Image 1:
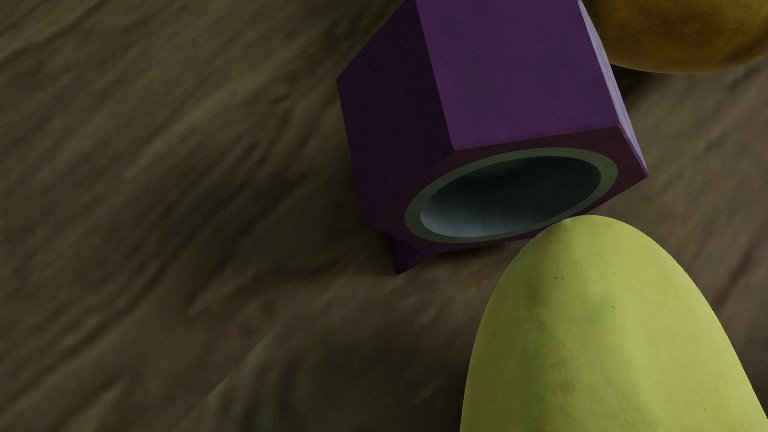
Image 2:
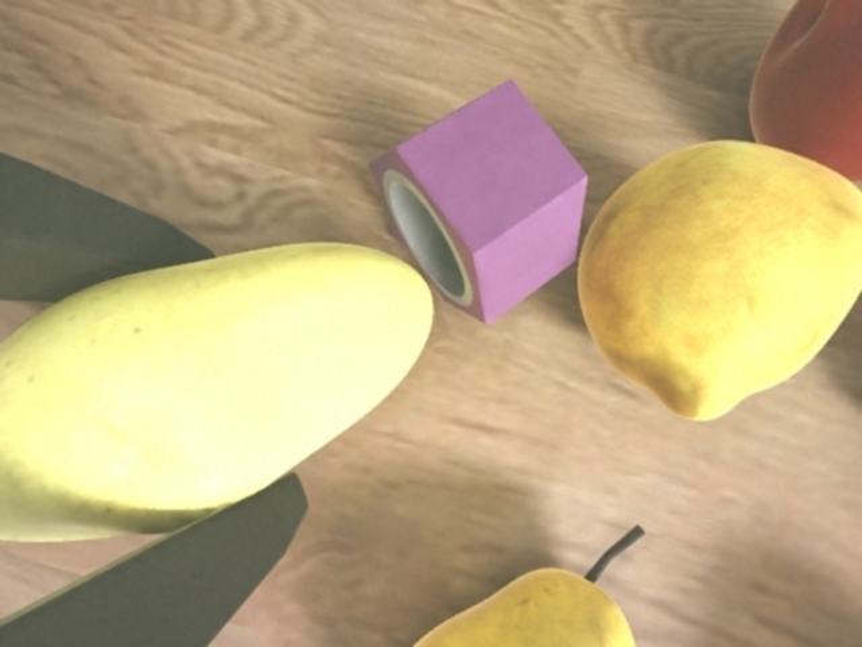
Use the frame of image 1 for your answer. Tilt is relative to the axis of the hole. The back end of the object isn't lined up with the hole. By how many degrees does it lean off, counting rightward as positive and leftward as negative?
-12°
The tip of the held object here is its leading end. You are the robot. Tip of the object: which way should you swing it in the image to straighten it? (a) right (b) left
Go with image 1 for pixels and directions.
b
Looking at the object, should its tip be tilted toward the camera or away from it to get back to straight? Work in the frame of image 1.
toward
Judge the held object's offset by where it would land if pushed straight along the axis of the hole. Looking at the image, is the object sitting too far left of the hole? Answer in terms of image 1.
No
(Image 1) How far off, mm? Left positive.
-12.7 mm
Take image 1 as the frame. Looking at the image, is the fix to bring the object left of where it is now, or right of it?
The fix is to bring it left.
